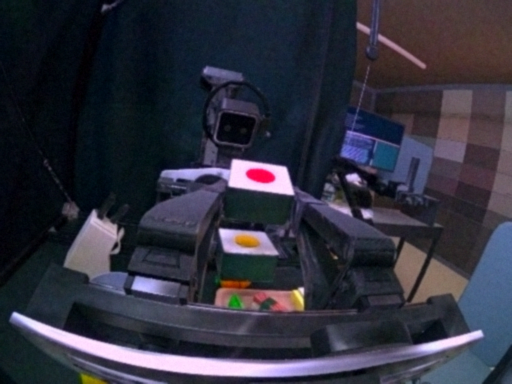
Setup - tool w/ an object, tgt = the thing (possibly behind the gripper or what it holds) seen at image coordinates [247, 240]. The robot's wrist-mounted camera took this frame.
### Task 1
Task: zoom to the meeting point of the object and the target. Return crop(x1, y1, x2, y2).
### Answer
crop(200, 150, 340, 290)
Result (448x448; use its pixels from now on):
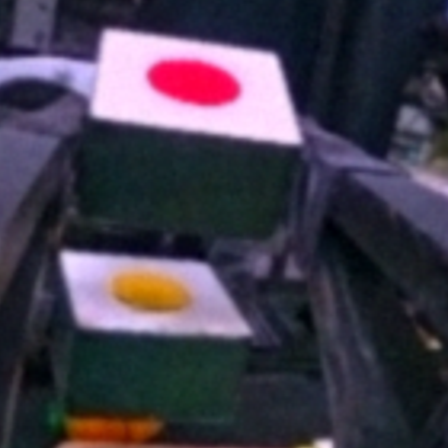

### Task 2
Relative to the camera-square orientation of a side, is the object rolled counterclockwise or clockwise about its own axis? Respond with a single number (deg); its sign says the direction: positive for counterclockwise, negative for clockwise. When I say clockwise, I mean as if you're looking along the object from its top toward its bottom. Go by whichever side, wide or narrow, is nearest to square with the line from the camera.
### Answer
7

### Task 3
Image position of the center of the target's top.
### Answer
(150, 289)

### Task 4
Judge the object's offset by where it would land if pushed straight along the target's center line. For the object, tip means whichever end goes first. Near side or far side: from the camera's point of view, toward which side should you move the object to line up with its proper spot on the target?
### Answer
Far side

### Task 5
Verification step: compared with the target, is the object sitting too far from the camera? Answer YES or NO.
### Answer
NO

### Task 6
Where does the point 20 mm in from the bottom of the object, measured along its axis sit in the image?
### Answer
(192, 89)

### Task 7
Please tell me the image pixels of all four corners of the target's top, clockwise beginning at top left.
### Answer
(56, 246), (208, 260), (259, 337), (75, 326)

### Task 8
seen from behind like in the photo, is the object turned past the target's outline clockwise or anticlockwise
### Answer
clockwise

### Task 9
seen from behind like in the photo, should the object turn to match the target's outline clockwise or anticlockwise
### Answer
anticlockwise

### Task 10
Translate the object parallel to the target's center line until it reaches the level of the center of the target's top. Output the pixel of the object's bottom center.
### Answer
(151, 296)

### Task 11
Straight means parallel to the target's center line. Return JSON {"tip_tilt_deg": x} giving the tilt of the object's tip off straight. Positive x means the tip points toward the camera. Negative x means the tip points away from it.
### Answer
{"tip_tilt_deg": -18}

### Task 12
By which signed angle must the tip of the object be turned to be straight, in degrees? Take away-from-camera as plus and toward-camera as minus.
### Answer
-18°

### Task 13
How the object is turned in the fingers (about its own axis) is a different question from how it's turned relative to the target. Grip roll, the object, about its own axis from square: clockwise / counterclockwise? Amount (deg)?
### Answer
0°

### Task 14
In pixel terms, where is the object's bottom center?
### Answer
(175, 176)
